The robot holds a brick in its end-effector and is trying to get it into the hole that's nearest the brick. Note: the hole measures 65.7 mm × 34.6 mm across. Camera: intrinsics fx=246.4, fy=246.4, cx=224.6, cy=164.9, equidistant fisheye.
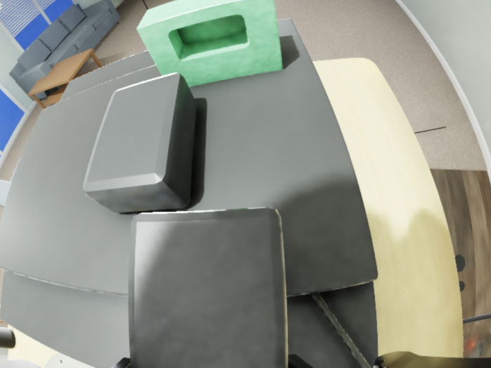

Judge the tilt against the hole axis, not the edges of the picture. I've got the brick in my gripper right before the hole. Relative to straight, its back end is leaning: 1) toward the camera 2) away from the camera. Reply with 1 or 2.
2
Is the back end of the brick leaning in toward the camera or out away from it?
away
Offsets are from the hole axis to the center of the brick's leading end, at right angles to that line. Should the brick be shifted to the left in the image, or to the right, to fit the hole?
It should be shifted to the left.
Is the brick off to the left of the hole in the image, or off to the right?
It's off to the right.
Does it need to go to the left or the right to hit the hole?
left
